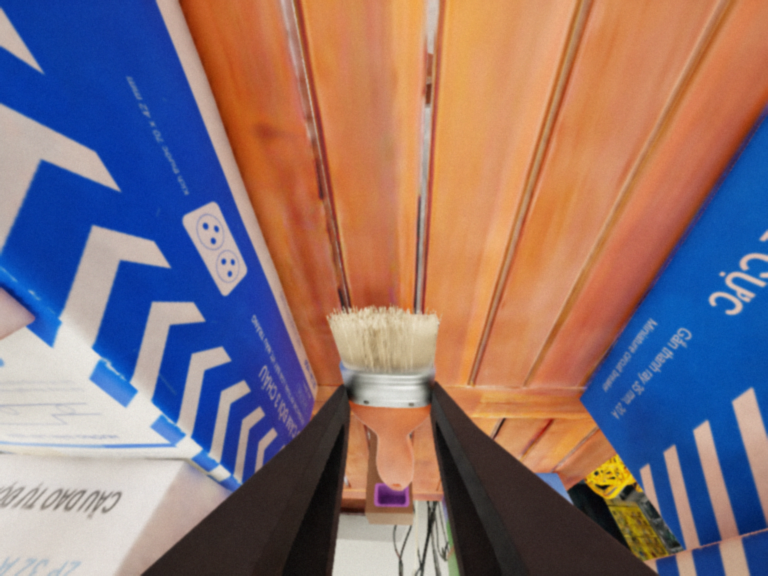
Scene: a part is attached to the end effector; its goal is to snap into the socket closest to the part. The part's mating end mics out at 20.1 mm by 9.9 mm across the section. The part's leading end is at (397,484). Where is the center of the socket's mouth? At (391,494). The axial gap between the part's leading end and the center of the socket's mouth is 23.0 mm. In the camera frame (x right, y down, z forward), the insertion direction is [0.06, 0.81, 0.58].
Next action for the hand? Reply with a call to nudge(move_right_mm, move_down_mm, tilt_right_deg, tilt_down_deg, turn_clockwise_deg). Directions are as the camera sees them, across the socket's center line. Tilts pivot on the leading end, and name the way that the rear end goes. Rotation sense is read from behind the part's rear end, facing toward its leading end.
nudge(-5.2, 0.2, 0, 0, -3)
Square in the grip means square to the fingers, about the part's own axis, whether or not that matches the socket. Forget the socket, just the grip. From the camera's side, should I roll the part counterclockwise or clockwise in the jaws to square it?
counterclockwise
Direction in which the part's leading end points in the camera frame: [0.06, 0.81, 0.58]
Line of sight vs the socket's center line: 13 degrees
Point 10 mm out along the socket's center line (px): (391,490)
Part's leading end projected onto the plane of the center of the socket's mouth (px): (398,494)
